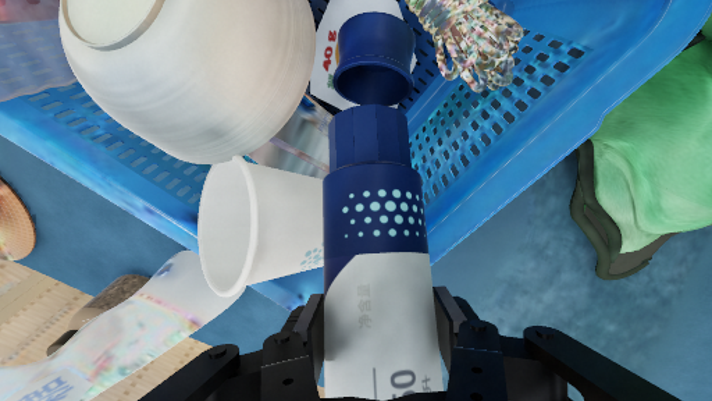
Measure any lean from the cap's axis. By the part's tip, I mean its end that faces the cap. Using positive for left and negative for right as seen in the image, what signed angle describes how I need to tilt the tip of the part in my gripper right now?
-7.0°

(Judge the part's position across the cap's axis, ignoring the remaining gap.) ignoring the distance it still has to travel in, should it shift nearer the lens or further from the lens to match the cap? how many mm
further from the lens, 13.7 mm

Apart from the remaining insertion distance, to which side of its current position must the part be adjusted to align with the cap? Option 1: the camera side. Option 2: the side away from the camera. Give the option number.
2

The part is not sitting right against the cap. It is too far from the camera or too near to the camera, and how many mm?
Too near to the camera, by 13.7 mm.

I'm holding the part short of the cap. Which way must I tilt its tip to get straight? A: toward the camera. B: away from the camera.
A

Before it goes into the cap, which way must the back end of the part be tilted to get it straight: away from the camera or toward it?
The back end must be tilted 3.6° away from the camera.
